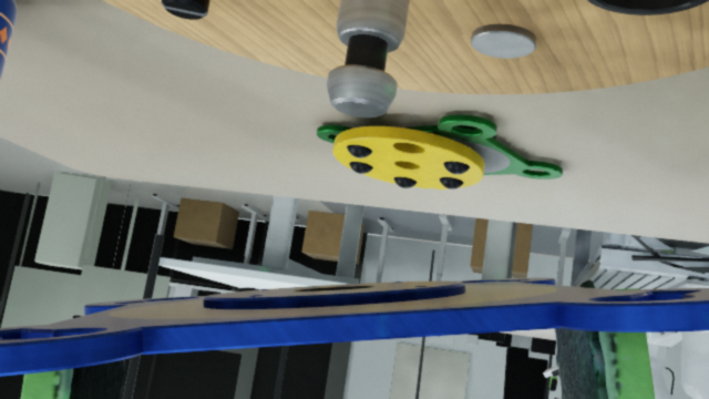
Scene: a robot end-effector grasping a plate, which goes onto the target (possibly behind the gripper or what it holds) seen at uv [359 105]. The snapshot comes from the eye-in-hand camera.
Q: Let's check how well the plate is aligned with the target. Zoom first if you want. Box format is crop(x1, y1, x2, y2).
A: crop(210, 29, 580, 399)
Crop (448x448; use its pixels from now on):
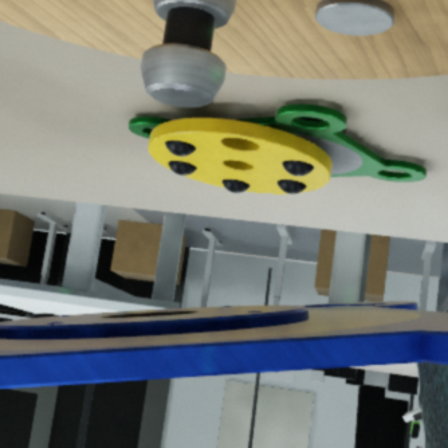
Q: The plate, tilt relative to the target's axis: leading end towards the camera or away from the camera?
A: Towards
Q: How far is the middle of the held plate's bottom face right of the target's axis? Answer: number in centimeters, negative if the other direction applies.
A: 0.05
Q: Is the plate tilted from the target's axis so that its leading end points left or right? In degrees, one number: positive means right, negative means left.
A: -12
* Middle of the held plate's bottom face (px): [150, 312]
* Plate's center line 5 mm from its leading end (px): [152, 350]
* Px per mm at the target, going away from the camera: 2.2
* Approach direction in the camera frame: [0.15, -0.97, 0.18]
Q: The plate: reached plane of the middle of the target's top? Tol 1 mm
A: No
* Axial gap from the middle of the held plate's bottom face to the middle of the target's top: 3.10 cm
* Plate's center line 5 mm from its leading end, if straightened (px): [144, 350]
